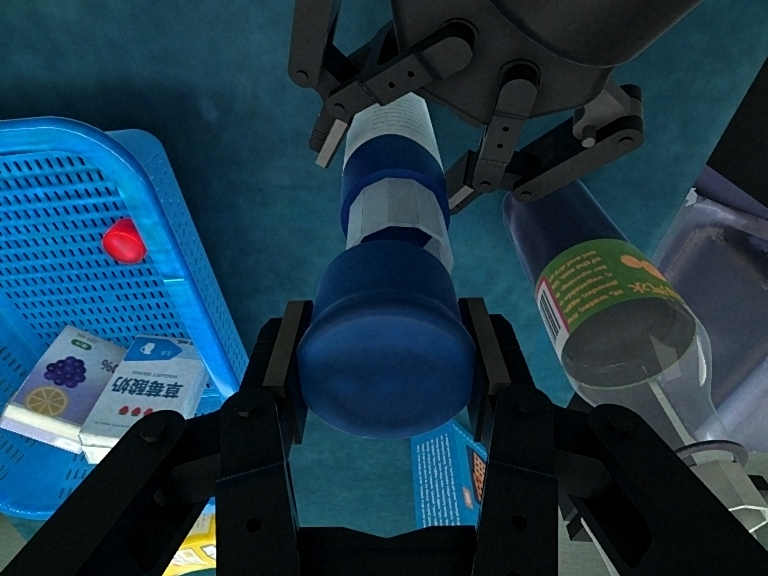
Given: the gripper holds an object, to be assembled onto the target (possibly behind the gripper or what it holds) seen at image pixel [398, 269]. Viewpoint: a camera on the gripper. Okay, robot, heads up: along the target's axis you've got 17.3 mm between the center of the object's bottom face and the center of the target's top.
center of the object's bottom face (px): [385, 300]
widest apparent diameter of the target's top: 110 px
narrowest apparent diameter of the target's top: 88 px
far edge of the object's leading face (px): [388, 351]
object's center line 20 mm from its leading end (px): [386, 340]
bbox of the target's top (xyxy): [344, 221, 453, 310]
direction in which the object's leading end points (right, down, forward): [0.00, -0.56, 0.83]
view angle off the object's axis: 35.6°
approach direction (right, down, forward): [-0.01, -0.62, 0.78]
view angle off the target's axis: 36.1°
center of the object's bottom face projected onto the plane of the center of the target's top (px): [385, 269]
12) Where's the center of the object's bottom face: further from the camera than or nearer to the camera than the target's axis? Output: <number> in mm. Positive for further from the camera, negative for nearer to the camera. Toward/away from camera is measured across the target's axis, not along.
-0.3
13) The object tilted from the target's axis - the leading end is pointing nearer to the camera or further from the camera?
further
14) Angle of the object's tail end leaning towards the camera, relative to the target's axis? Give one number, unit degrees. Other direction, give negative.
+4.3
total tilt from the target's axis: 4.3°
